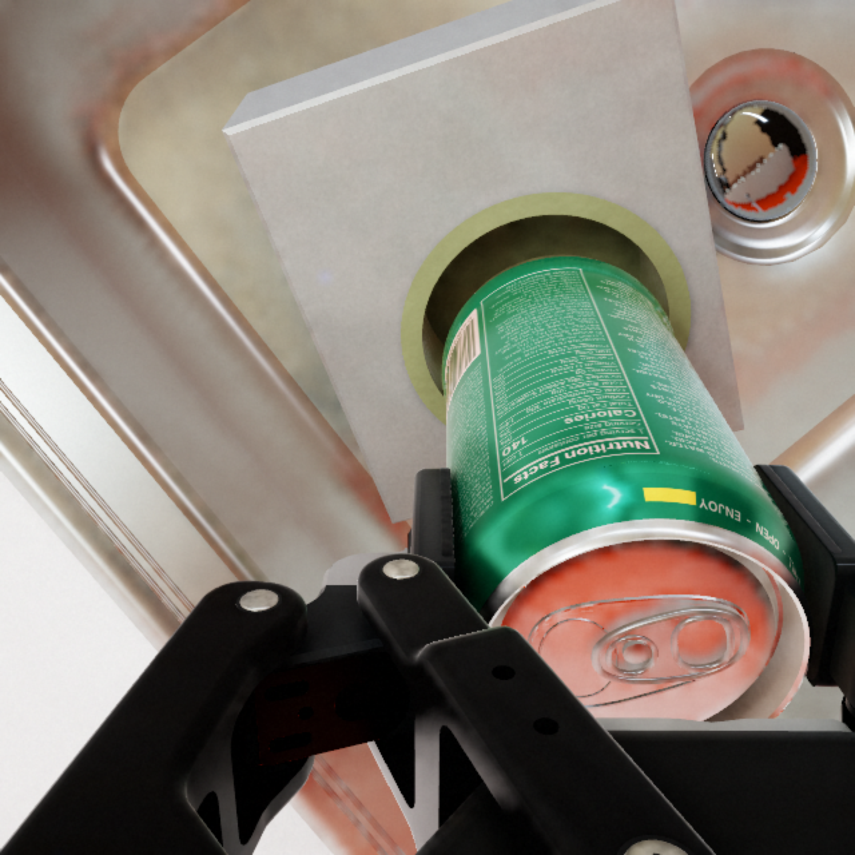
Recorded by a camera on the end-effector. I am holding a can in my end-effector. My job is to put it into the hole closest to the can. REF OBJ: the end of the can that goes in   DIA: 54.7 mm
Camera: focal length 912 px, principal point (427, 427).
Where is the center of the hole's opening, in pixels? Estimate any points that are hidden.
(545, 334)

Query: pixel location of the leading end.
(554, 354)

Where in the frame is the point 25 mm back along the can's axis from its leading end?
(568, 405)

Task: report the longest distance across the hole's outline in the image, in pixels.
250 px

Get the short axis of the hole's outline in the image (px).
220 px

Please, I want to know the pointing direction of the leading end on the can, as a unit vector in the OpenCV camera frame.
[0.00, -0.52, 0.85]

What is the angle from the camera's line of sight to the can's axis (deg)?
28°

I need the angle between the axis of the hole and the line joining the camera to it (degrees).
27°

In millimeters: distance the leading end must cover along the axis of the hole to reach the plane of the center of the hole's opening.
3.1 mm

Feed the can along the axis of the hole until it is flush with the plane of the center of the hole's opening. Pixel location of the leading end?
(552, 348)

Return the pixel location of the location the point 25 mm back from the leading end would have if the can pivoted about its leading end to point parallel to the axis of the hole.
(569, 406)

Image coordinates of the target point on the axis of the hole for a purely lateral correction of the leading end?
(547, 340)

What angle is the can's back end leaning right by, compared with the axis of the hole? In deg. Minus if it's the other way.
-1

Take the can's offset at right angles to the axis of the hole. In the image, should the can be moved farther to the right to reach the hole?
No

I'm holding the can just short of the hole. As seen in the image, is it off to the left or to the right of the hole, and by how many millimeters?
To the right, 0.7 mm

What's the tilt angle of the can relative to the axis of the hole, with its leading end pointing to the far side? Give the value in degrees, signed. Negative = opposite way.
1

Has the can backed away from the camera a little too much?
Yes
